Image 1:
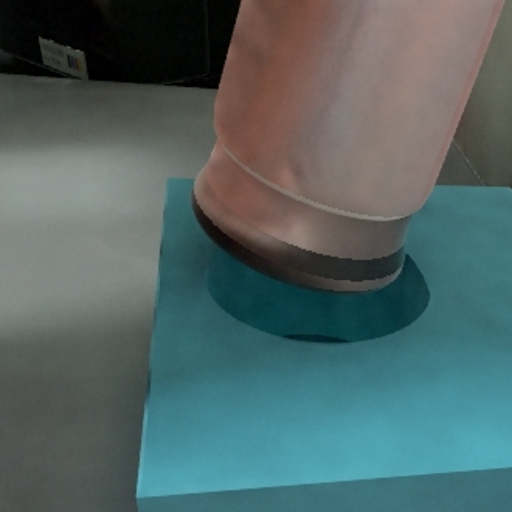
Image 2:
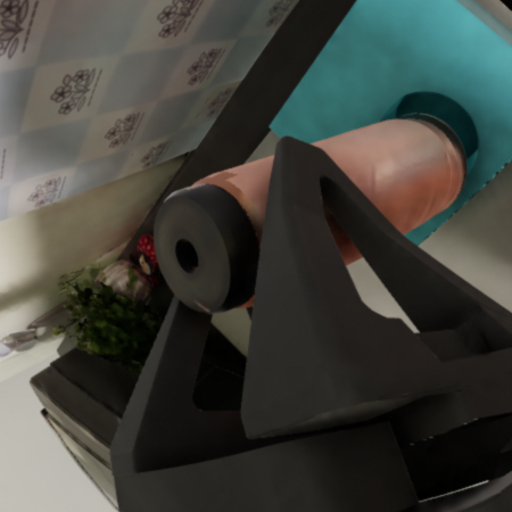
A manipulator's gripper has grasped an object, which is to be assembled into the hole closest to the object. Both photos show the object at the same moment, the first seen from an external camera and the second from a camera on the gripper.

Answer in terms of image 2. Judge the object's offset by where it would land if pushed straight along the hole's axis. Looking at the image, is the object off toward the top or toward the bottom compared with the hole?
It's off toward the bottom of the image.
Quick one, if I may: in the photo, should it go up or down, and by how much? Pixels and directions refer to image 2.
Up, 8 mm
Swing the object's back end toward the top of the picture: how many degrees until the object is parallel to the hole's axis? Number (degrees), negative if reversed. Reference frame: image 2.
-10
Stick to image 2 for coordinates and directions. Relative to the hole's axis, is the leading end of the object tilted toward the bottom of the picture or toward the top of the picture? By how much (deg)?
10 degrees down
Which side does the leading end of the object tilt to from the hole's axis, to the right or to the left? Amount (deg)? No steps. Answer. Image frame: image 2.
11 degrees right
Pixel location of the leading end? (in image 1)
(298,233)
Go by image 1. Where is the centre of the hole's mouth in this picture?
(320,275)
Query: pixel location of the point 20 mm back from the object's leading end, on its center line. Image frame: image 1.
(328,144)
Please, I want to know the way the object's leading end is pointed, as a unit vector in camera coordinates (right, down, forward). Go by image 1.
[-0.36, 0.75, 0.55]
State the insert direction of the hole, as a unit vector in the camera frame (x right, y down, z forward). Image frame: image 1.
[-0.11, 0.79, 0.61]
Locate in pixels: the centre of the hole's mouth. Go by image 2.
(425,144)
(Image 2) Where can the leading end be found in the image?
(418,165)
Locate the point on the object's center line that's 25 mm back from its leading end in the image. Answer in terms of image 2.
(392,177)
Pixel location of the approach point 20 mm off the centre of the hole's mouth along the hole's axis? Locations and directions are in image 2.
(413,160)
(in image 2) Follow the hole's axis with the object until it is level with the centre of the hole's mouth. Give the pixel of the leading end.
(422,160)
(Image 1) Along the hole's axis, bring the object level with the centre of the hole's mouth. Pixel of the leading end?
(297,260)
